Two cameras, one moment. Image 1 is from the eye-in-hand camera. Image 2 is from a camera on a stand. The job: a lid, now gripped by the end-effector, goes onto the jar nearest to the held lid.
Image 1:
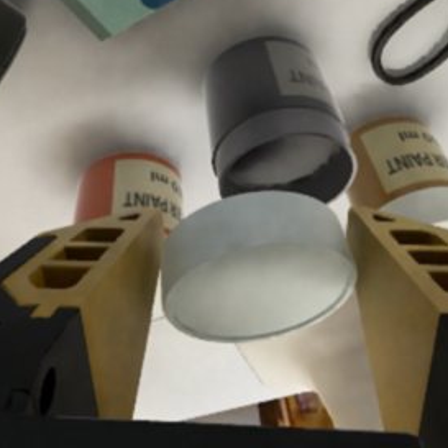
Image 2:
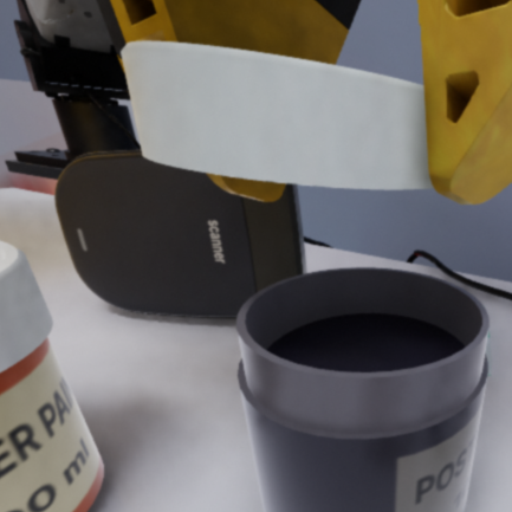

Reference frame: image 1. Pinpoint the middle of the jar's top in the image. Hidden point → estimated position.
(288, 180)
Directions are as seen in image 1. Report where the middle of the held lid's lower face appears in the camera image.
(251, 247)
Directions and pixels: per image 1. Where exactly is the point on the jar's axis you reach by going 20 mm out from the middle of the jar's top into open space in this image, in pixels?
(302, 233)
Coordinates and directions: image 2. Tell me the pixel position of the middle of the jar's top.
(370, 307)
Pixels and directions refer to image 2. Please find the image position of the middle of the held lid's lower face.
(315, 169)
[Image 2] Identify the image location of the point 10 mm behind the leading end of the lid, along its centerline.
(313, 112)
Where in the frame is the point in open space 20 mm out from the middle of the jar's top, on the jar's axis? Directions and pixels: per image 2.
(370, 207)
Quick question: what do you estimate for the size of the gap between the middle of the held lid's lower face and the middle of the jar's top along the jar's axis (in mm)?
24 mm
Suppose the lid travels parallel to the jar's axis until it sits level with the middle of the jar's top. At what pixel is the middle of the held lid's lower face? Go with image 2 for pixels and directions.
(322, 282)
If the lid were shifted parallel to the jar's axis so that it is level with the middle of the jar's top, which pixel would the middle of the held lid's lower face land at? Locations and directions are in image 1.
(239, 180)
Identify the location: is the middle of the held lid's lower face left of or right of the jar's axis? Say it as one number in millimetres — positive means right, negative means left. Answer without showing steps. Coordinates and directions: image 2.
-10
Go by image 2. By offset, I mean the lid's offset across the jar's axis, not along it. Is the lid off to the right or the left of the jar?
It's off to the left.
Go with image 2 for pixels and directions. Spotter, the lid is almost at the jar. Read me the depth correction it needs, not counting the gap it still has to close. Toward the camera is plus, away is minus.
+14 mm
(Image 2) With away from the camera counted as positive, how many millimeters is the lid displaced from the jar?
14 mm
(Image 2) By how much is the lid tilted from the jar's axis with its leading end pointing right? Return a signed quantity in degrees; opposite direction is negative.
-1
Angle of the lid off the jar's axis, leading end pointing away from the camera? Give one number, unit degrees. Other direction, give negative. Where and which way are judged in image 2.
-1
